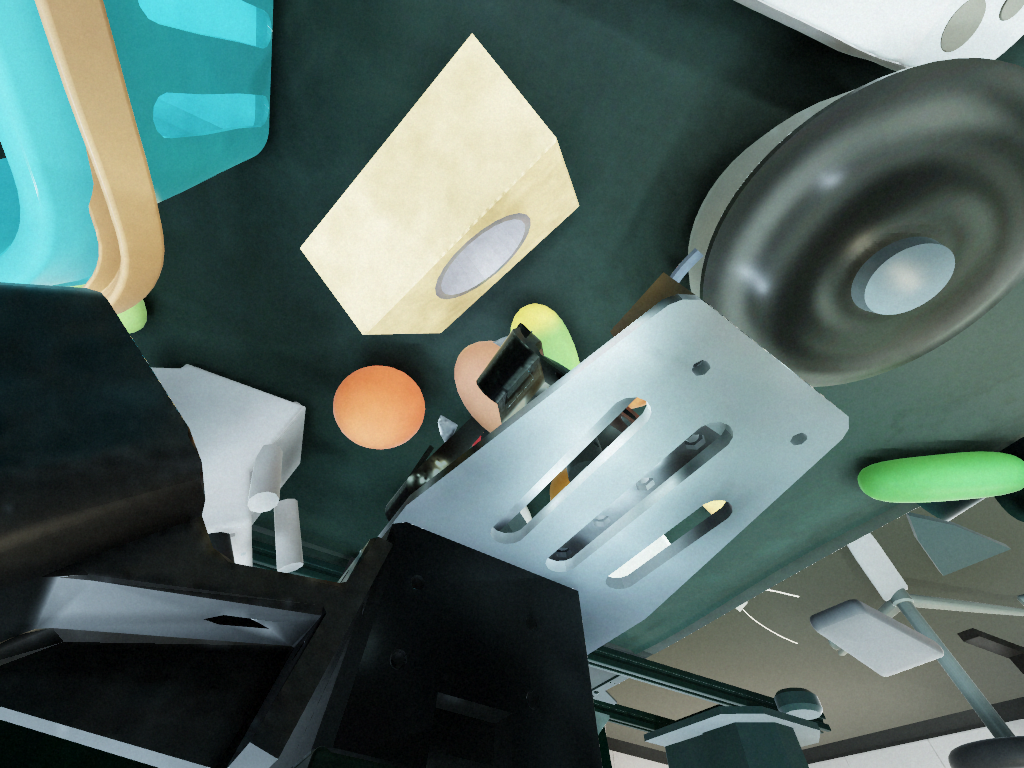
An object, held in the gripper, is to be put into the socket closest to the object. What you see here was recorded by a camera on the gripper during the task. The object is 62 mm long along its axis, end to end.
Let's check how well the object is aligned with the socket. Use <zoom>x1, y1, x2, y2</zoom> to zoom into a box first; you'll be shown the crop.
<zoom>290, 130, 580, 420</zoom>
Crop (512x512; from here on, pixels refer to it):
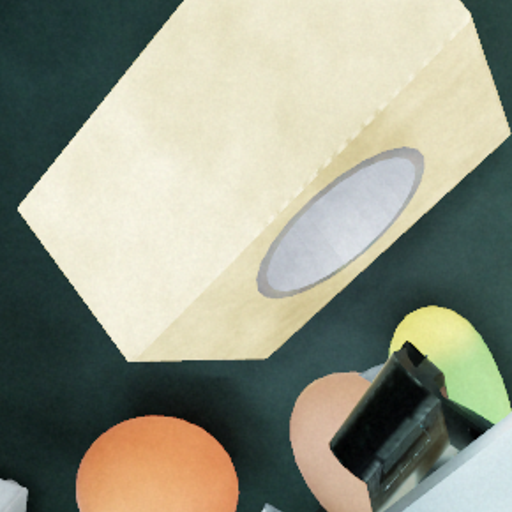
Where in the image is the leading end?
(304, 391)
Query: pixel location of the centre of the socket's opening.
(342, 229)
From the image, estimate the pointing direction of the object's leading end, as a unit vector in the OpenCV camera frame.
[-0.75, -0.65, 0.11]
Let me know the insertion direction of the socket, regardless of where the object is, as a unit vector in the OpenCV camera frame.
[-0.60, -0.80, 0.06]
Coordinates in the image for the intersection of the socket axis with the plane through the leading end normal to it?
(395, 298)
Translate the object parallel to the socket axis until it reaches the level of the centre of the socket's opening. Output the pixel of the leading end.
(258, 330)
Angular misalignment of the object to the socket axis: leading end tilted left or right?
Left
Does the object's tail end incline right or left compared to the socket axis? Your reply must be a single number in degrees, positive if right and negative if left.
12
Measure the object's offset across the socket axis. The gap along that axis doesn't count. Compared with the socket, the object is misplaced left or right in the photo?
Left
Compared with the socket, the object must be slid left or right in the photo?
Right
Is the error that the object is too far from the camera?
Yes
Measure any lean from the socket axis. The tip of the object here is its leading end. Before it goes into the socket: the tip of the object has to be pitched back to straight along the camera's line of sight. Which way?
Toward the lens
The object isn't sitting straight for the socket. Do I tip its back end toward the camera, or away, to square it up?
Away
